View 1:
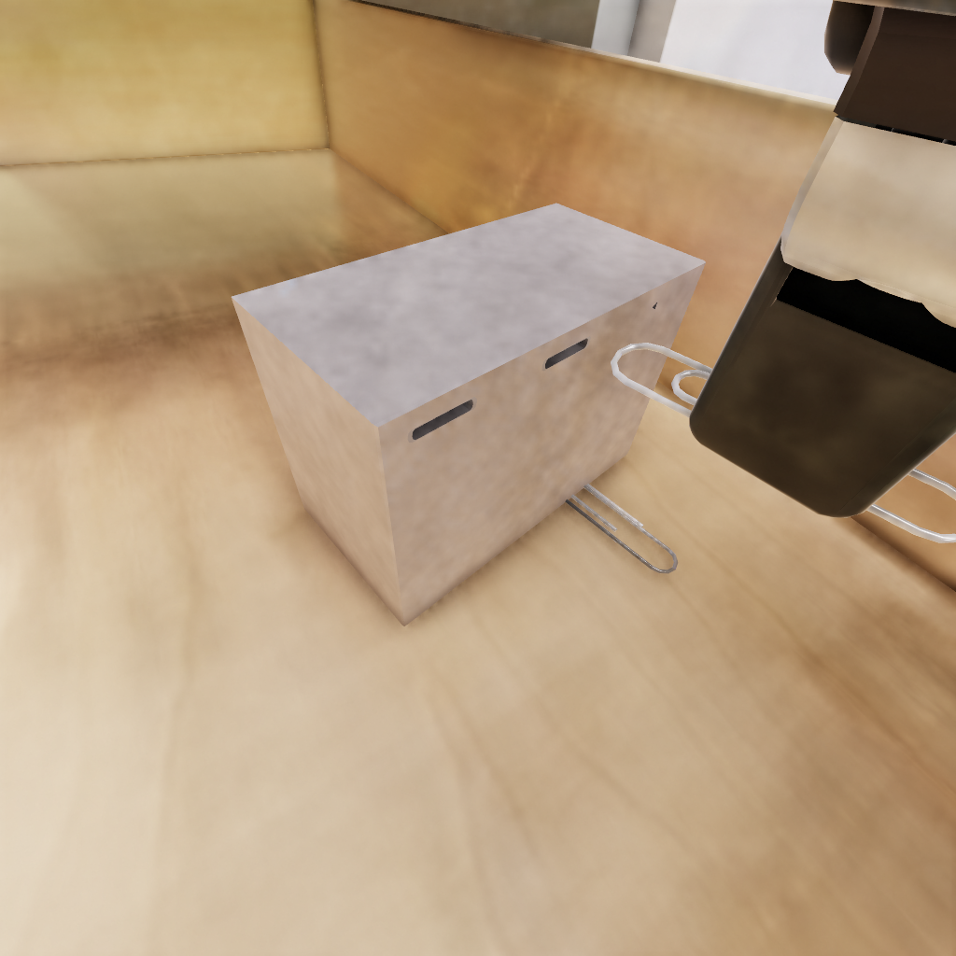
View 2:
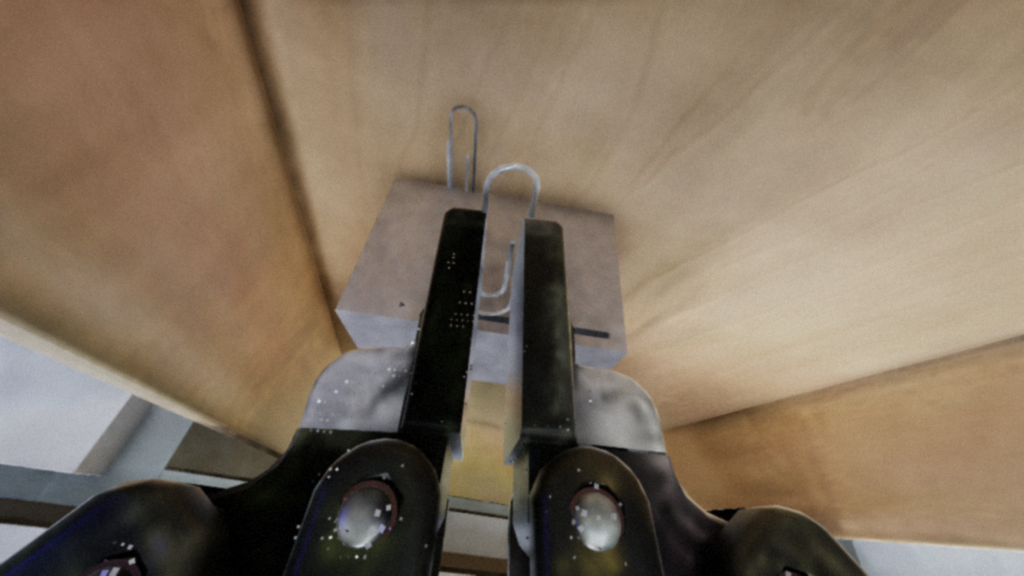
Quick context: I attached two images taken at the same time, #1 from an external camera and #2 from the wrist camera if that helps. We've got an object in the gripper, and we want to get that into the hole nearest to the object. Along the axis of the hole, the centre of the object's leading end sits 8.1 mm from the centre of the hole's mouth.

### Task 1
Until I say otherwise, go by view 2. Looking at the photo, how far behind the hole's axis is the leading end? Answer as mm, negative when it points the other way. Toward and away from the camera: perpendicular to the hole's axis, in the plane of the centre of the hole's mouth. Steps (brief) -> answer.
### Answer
View 2: leading end at (491, 315), hole at (497, 319)
View 1: leading end at (616, 351), hole at (567, 353)
Let g be the gap along the axis, d the offset away from view 2's camera, and s the offset to the right in view 2
s ≈ -1.9 mm
In view 2 it looks 0.7 mm out along the axis: 0.48 g + 0.88 d + 0.02 s = 0.7
In view 1 it looks 6.9 mm out along the axis: 0.89 g + 0.26 d - 0.38 s = 6.9
Solving: g = 8.0 mm, d = -3.5 mm
Answer: -3.5
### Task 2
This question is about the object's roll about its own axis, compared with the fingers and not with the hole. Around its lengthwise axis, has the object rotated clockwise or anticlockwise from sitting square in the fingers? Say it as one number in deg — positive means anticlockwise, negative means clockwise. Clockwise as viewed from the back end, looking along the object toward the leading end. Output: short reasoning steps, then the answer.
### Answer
Across its leading end, its midline runs from (478, 315) to (503, 314)
Square in the fingers, that would run from (478, 314) to (503, 316)
So it's rolled about 8° anticlockwise
Answer: 8
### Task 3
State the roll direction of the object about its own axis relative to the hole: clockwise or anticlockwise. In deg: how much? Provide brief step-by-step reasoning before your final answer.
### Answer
Across its leading end, its midline runs from (478, 315) to (503, 314)
Matched to the hole, that would run from (478, 313) to (503, 316)
So it's rolled about 12° anticlockwise
Answer: 12° anticlockwise
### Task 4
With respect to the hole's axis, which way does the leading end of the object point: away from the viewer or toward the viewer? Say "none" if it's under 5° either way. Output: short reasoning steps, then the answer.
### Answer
Leading end at (491, 315)
30 mm back along its center line: (500, 245)
If it were straight, that would be at (502, 240)
The difference has a component of 4.8 px toward the viewer
At about 3.86 px/mm, that's 4.8 / 3.86 = 1.2 mm
Its back end leans asin(1.2 / 30) = 2° that way, so its leading end points away from the viewer
Answer: none
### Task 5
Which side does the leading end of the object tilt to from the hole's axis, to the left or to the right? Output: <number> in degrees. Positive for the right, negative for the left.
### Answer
1
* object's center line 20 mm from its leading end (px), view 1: (733, 408)
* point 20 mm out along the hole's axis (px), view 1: (665, 410)
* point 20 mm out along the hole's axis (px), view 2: (504, 280)
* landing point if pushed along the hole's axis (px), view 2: (488, 328)
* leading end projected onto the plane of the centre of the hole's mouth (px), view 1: (578, 331)
